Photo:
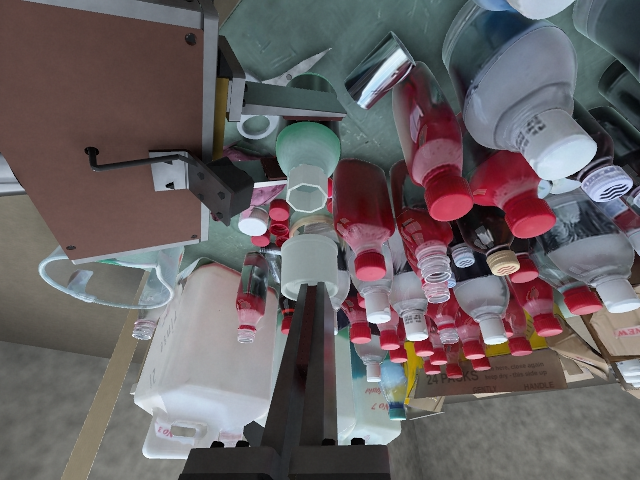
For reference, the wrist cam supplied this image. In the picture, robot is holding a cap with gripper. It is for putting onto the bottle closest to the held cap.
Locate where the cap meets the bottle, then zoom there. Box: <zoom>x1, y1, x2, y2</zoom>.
<zoom>230, 160, 400, 330</zoom>
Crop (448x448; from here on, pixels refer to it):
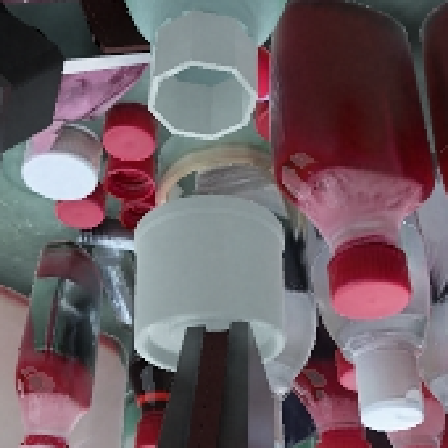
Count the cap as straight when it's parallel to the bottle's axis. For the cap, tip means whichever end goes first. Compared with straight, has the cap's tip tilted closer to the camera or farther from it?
Closer to the camera.
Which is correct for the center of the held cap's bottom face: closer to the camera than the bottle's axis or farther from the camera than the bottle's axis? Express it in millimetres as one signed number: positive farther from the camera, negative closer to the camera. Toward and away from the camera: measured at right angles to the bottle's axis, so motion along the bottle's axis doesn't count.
5.8
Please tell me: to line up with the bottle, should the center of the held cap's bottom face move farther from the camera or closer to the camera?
Closer
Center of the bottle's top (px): [202, 102]
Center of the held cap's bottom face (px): [209, 232]
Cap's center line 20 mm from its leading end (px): [210, 318]
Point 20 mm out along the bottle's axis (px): [199, 169]
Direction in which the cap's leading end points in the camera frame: [-0.03, -0.83, 0.55]
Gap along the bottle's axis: 32.3 mm
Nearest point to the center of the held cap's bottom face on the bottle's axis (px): [198, 215]
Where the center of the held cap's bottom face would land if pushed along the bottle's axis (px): [211, 120]
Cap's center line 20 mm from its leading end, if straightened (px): [207, 315]
